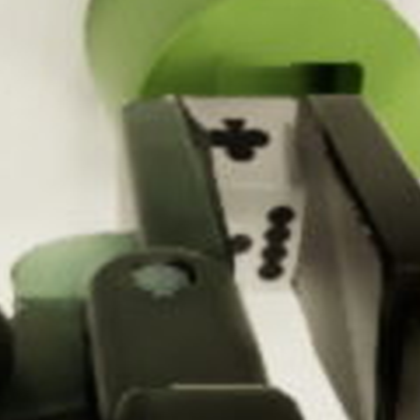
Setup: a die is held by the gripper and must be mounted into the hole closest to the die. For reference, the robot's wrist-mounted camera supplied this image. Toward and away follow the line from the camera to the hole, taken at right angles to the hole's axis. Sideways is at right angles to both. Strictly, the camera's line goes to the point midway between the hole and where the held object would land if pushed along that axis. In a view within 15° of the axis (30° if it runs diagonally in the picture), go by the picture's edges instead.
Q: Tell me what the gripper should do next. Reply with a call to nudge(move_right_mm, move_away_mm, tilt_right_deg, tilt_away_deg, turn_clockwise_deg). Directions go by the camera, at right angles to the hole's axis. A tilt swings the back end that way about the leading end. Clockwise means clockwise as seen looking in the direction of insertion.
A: nudge(7.4, 4.4, 11, -11, -1)
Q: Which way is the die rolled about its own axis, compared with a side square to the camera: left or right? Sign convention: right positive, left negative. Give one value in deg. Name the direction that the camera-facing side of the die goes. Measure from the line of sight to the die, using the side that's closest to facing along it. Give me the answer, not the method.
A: 15
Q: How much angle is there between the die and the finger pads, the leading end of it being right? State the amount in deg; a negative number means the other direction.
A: -1
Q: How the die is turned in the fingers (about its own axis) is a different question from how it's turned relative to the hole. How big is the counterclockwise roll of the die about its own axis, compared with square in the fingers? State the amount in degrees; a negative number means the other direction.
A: -1
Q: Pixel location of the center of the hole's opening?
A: [285, 133]
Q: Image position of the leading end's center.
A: [219, 147]
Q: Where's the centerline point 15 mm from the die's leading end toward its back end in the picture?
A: [238, 239]
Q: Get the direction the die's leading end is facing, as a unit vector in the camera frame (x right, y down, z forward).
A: [-0.02, -0.62, 0.79]
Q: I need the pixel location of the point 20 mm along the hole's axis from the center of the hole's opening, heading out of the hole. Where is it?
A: [336, 215]
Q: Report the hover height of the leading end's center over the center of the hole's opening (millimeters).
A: 2.9 mm
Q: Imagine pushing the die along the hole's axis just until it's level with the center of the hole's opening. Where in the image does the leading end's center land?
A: [213, 135]
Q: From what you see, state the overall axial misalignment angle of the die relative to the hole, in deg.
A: 16°
